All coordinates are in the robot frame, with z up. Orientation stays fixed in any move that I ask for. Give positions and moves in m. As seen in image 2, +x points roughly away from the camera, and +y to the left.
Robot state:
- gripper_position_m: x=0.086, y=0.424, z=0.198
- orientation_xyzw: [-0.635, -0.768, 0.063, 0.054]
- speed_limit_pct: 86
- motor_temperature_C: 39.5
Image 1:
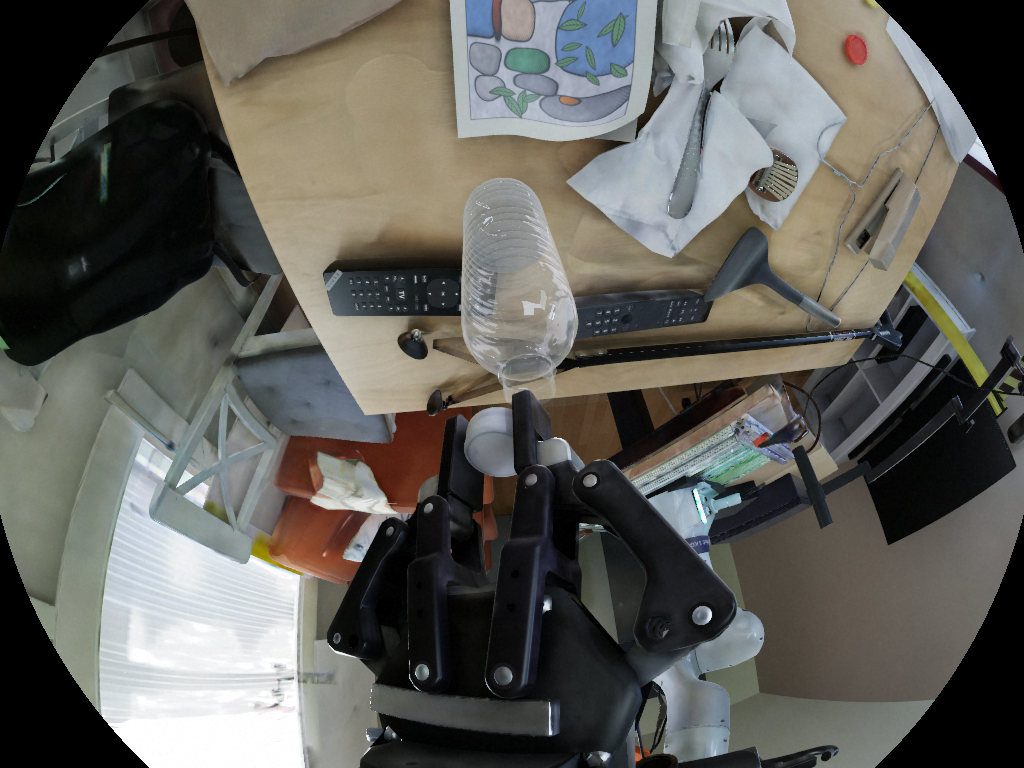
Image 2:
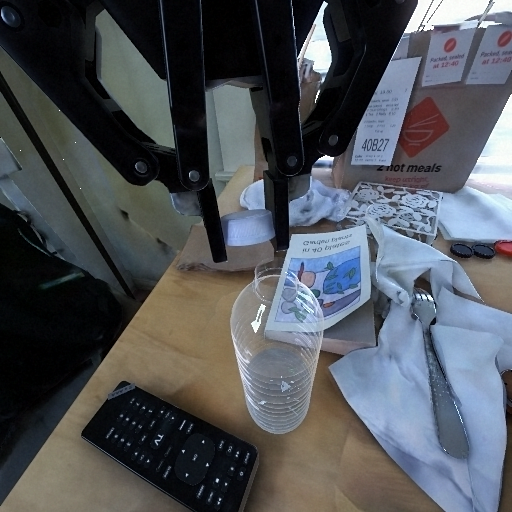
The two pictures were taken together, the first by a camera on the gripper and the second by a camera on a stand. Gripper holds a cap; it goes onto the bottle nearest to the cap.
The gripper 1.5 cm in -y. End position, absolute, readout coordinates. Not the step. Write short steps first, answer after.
Now at x=0.086, y=0.424, z=0.198
Move by x=0.000, y=-0.015, z=0.000
x: 0.086 + 0.000 = 0.086
y: 0.424 - 0.015 = 0.409
z: 0.198 + 0.000 = 0.198
Final answer: x=0.086, y=0.409, z=0.198
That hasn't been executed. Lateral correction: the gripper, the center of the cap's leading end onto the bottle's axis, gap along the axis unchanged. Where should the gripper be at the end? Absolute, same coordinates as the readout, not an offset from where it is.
x=0.081, y=0.411, z=0.198
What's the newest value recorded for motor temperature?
39.5 C
